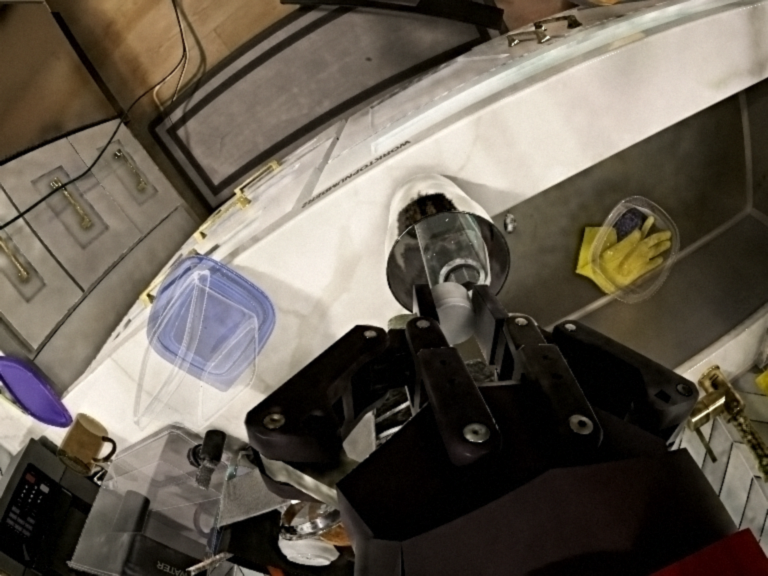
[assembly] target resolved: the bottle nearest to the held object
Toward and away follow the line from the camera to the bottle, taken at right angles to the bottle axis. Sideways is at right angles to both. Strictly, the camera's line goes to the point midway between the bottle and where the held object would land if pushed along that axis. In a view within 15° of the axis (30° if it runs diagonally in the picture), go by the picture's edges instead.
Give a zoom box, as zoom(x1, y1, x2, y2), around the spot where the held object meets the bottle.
zoom(370, 240, 510, 380)
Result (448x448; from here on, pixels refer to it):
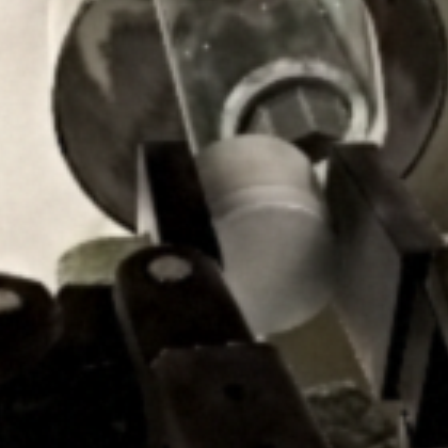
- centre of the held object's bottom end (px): (244, 198)
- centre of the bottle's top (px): (312, 173)
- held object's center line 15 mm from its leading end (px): (260, 258)
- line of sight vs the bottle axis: 37.3°
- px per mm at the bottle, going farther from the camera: 5.2
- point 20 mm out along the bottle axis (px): (343, 254)
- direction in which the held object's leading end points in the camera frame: [-0.01, -0.53, 0.85]
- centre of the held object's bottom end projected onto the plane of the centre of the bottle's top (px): (242, 192)
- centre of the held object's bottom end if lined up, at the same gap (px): (314, 179)
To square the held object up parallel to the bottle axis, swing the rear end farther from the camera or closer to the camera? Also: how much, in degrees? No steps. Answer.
farther, 1.6°
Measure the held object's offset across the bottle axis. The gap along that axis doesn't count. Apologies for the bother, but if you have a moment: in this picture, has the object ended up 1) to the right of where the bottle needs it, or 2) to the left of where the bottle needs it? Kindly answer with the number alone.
2
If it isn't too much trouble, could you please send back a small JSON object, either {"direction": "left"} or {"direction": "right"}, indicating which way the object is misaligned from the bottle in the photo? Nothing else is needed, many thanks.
{"direction": "left"}
